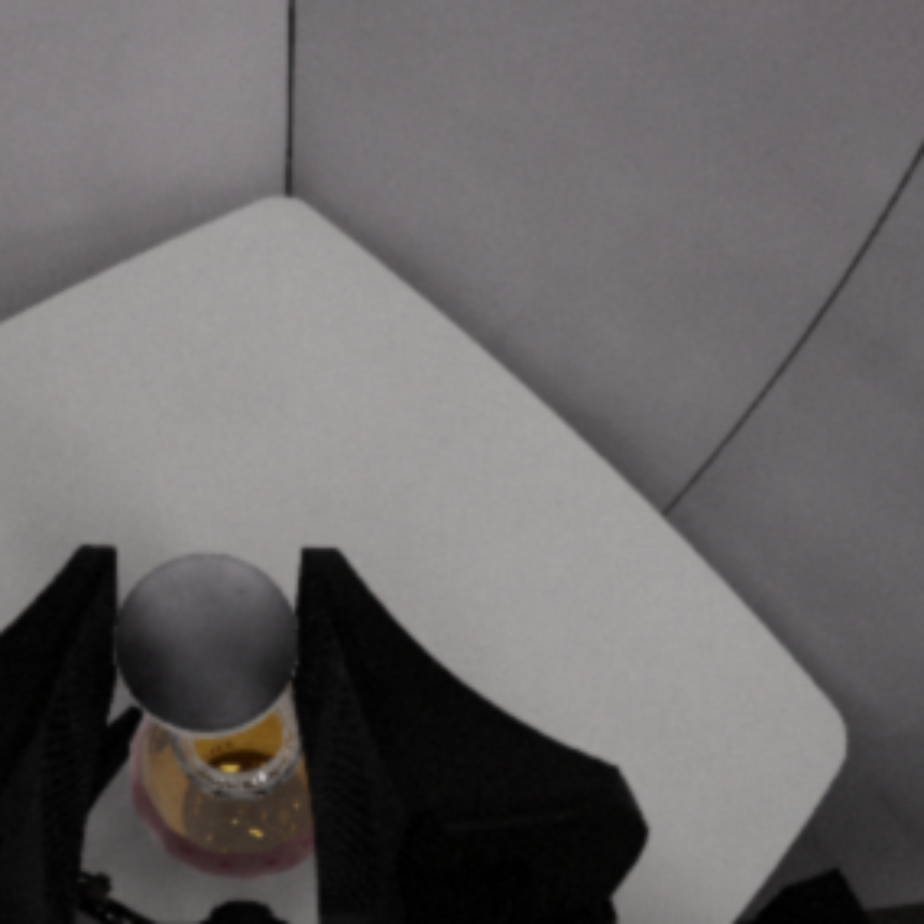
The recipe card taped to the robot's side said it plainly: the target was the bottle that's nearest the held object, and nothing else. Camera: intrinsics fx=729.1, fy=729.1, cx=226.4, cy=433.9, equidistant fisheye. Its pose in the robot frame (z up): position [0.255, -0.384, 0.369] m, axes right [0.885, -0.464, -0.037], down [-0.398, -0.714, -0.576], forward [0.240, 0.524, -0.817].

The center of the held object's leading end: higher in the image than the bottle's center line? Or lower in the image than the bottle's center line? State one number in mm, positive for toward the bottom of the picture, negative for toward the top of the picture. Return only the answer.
-6.0
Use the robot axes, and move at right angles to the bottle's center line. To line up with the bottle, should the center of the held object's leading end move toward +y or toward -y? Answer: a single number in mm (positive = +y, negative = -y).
-7.3
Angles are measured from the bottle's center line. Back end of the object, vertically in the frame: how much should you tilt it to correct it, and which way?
7°, up
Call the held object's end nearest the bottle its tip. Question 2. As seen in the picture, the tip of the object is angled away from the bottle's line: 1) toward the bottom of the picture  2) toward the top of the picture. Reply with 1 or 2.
2
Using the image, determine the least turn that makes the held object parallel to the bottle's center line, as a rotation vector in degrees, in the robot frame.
[-7, 1, 0]
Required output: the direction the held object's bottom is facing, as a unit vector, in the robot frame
[0.02, 0.12, -0.99]
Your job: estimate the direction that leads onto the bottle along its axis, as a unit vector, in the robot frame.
[0.00, 0.00, -1.00]
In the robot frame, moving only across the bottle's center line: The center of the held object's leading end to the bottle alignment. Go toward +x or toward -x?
+x
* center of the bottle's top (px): (236, 719)
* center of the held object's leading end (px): (207, 653)
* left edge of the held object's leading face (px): (122, 652)
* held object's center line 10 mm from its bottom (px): (206, 641)
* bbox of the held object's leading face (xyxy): [122, 573, 293, 738]
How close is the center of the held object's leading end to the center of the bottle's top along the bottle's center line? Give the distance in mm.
Unclear from nearly end-on: probably 18 to 34 mm. A side view would help.
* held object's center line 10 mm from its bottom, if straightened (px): (204, 635)
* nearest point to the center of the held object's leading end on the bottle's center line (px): (233, 685)
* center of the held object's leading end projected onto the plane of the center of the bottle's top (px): (215, 691)
